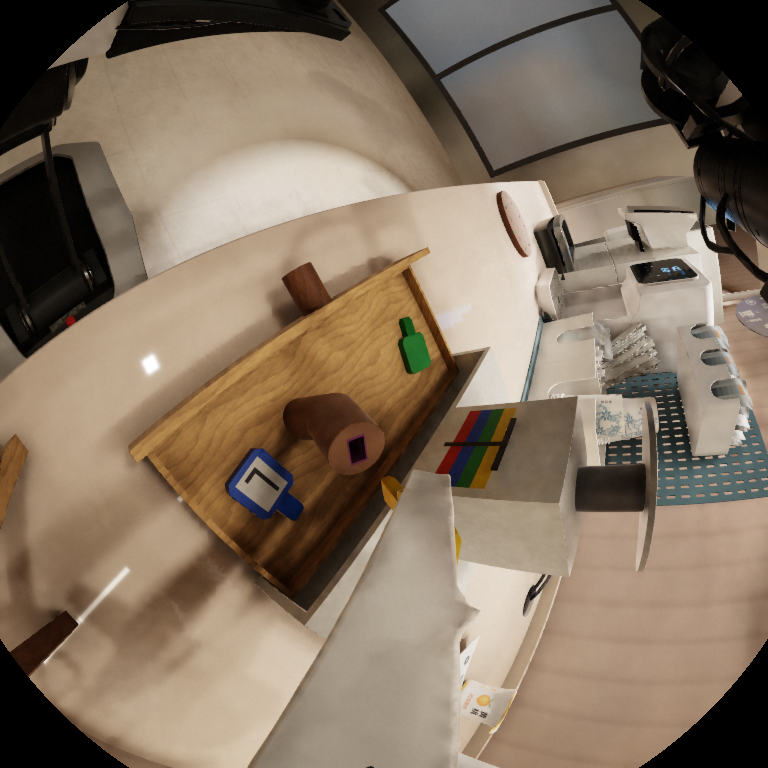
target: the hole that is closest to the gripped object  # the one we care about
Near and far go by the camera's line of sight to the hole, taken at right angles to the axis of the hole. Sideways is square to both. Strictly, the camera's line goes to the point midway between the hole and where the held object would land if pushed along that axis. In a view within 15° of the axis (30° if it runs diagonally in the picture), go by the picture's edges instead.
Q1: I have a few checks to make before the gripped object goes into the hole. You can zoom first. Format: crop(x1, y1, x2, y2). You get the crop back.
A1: crop(320, 420, 420, 520)
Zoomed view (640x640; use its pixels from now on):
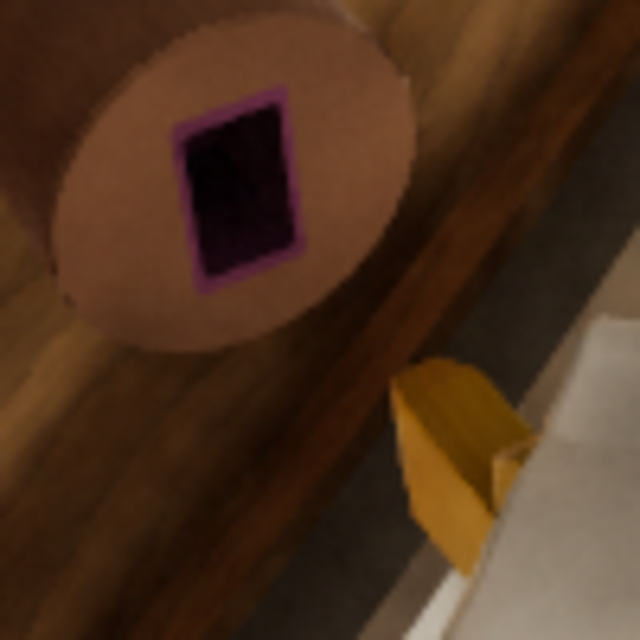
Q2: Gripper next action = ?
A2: Roll the gripped object 2 degrees clockwise, as seen from its rear end. Shift the gripped object 7 mm closer to the camera. Then push it straight in.
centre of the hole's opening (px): (240, 193)
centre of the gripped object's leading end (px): (418, 412)
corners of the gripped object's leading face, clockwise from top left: (379, 373), (442, 343), (455, 448), (395, 477)
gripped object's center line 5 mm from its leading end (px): (464, 466)
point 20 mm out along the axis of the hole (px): (408, 400)
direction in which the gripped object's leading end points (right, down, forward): [-0.50, -0.39, 0.78]
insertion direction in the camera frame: [-0.50, -0.40, 0.77]
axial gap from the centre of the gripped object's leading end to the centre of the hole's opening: 16 mm
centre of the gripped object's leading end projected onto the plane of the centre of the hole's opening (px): (288, 253)
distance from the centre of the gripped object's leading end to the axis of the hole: 7 mm
